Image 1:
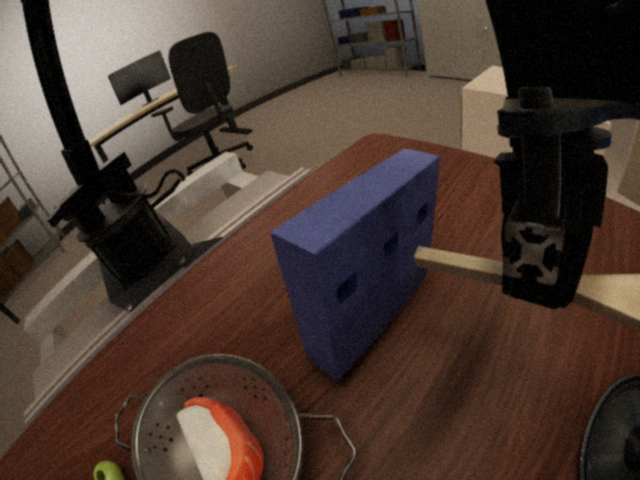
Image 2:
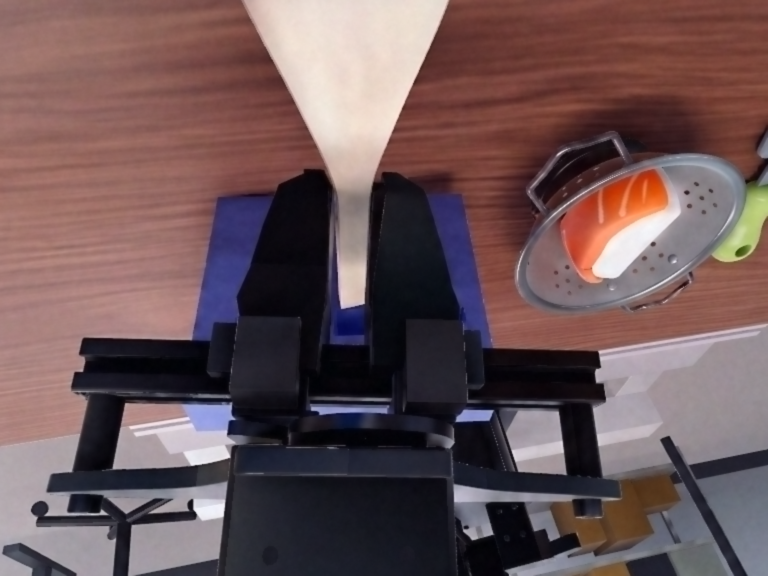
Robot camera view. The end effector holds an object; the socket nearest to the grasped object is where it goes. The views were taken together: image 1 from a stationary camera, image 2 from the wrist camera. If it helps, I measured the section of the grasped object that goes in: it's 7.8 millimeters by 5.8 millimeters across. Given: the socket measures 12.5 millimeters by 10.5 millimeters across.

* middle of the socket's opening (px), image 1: (391, 245)
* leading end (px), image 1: (415, 255)
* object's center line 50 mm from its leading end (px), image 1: (528, 276)
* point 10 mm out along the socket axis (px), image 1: (410, 253)
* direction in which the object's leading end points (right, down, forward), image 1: [-0.68, -0.12, 0.72]
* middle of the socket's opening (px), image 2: (351, 322)
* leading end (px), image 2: (351, 299)
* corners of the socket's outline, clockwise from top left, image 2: (333, 309), (369, 308), (371, 334), (333, 335)
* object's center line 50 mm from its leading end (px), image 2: (349, 218)
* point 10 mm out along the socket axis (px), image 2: (351, 304)
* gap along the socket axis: 12.8 mm
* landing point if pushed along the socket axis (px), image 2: (352, 322)
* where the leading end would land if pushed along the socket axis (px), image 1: (391, 245)
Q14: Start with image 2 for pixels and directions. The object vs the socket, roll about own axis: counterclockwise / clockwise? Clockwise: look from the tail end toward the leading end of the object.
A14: counterclockwise
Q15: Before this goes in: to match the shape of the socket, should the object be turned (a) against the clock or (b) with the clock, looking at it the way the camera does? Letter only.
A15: b
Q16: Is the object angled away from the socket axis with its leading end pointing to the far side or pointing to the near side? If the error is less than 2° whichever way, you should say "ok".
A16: far side
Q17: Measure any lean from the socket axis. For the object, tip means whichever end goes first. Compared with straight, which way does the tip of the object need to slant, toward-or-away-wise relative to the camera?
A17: Toward the camera
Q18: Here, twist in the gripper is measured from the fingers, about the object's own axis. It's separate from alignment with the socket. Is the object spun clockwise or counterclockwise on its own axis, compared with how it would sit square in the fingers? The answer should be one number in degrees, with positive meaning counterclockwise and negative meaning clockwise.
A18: 11
